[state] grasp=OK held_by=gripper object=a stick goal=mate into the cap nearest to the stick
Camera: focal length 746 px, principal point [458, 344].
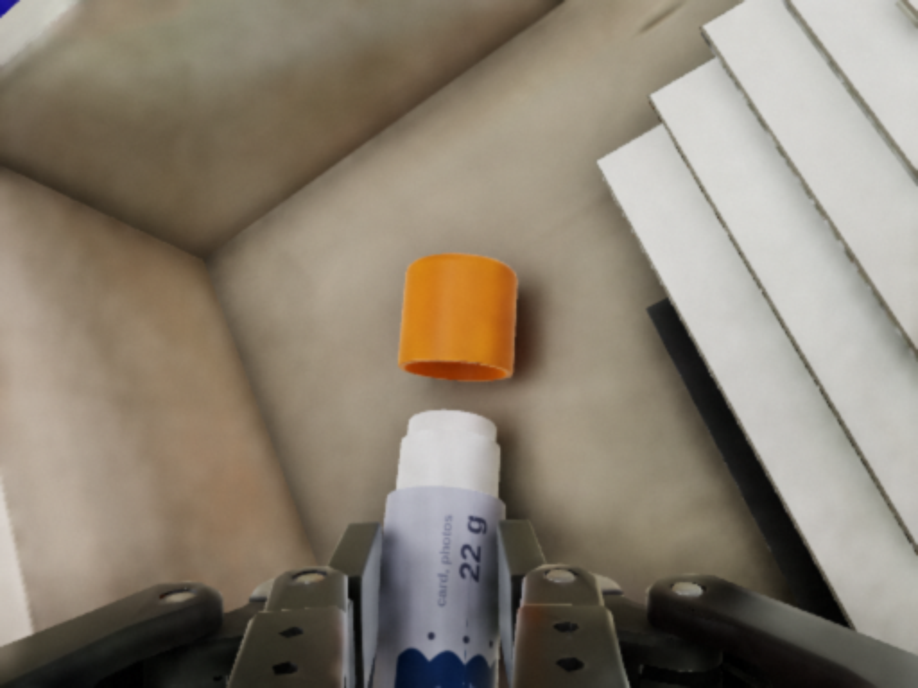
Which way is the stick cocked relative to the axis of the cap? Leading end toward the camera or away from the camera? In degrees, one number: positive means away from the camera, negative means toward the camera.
15

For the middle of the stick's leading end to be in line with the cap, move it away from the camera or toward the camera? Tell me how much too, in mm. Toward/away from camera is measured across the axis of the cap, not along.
Can't tell exactly from this view: probably between 12.0 mm toward and 1.0 mm toward. A closer look or another angle would help.
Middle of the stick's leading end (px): [452, 426]
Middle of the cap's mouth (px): [455, 371]
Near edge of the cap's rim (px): [455, 361]
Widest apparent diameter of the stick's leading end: 87 px
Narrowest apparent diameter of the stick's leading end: 31 px
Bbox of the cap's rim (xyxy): [403, 361, 506, 380]
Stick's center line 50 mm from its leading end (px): [433, 654]
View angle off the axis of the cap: 80°
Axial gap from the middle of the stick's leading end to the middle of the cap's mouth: 12.4 mm
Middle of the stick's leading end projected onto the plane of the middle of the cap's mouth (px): [455, 375]
